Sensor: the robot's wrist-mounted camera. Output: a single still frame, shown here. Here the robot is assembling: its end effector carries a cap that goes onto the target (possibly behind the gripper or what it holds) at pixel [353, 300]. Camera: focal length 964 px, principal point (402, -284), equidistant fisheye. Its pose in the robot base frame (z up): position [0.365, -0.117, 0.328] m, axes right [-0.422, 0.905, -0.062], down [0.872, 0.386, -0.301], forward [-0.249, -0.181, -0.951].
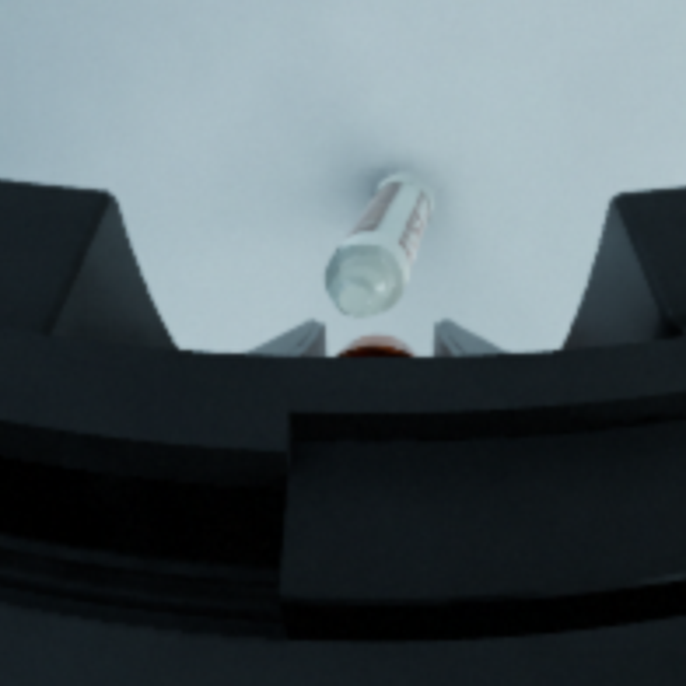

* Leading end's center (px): (379, 373)
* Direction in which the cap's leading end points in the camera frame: [0.04, 0.43, 0.90]
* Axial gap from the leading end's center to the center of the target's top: 0.0292 m
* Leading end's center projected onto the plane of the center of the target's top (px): (392, 322)

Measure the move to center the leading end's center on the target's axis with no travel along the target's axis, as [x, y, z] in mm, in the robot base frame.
[-0.9, -8.7, 0.0]

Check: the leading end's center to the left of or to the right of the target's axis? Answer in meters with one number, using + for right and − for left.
0.0085

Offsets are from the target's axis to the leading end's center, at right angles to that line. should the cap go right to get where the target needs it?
no

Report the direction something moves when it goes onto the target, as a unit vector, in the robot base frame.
[0.00, 0.00, -1.00]

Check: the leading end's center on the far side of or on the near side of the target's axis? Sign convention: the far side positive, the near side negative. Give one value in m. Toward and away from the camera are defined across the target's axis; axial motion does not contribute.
0.0023

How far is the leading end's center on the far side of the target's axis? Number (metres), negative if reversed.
0.0023

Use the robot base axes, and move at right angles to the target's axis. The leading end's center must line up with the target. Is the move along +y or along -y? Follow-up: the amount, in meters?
0.0087 m -y

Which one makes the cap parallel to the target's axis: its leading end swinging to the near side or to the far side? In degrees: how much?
Can't tell exactly from this view: probably between 33 deg to the near side and 3 deg to the far side. I'd look again from closer, or from another side.
